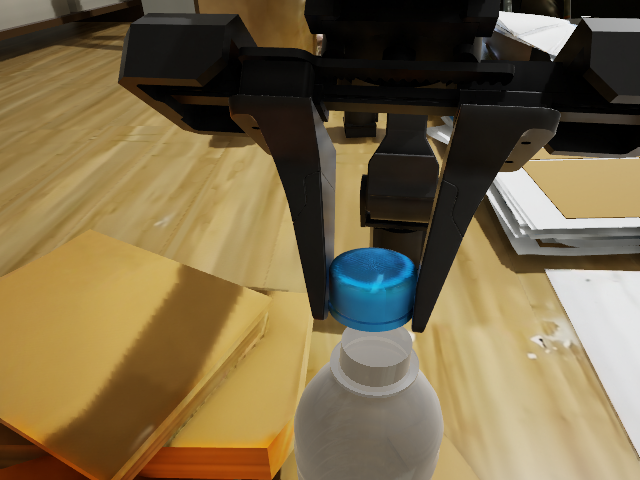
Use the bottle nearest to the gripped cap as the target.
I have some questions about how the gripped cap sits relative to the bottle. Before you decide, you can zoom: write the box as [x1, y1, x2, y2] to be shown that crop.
[290, 260, 440, 410]
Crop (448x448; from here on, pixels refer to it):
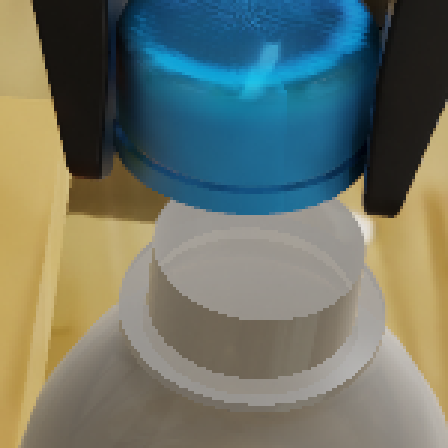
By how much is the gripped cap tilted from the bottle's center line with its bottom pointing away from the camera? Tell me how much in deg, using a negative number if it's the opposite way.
-5.2
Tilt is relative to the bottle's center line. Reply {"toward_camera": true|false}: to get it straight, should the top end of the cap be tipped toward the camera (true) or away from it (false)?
{"toward_camera": true}
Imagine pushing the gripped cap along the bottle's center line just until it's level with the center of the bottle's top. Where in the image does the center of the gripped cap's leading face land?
[239, 208]
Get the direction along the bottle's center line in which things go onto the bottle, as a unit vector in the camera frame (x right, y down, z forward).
[0.03, 0.84, 0.54]
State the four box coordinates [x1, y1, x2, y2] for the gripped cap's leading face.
[112, 63, 374, 215]
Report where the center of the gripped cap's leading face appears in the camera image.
[242, 133]
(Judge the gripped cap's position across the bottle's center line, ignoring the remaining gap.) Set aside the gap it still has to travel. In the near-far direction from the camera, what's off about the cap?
It's too far from the camera.
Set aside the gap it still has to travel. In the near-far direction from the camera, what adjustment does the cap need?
Move it nearer the camera.
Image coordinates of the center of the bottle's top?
[258, 240]
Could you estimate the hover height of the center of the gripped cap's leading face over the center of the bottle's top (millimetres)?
12.5 mm
